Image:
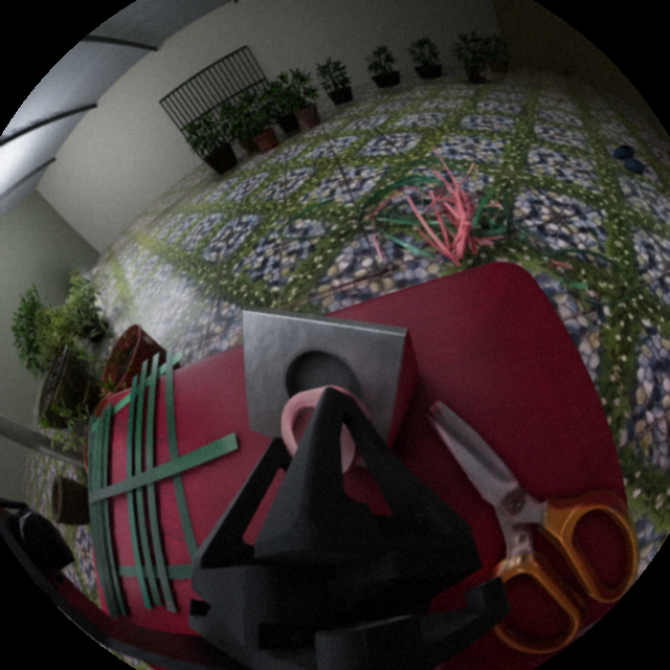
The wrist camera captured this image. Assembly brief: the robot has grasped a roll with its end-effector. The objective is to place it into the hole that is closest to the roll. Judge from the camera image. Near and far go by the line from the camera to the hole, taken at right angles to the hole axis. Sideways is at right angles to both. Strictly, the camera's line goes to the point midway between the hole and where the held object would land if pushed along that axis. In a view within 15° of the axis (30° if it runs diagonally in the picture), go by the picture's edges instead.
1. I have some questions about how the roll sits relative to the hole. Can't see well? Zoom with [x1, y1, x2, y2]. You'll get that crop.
[250, 310, 450, 510]
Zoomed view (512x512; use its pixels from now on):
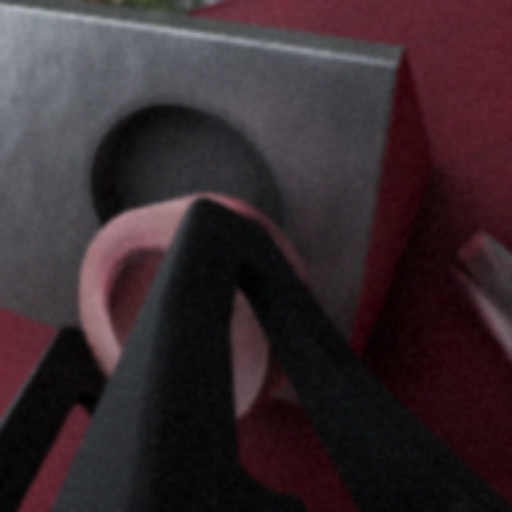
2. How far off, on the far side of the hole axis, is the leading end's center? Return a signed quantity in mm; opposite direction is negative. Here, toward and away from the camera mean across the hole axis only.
4
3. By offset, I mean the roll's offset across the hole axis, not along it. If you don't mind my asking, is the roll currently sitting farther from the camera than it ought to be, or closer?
farther
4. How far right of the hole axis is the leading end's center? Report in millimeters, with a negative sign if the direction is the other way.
19
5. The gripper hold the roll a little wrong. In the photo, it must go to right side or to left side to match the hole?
Left side
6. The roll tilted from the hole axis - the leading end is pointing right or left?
right
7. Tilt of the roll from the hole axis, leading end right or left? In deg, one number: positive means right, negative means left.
19
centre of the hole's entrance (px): (181, 204)
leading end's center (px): (218, 299)
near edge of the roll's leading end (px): (282, 229)
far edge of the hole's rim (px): (134, 267)
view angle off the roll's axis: 38 deg
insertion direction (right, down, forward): [0.35, -0.24, 0.90]
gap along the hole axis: 14 mm
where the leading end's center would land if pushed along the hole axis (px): (239, 267)
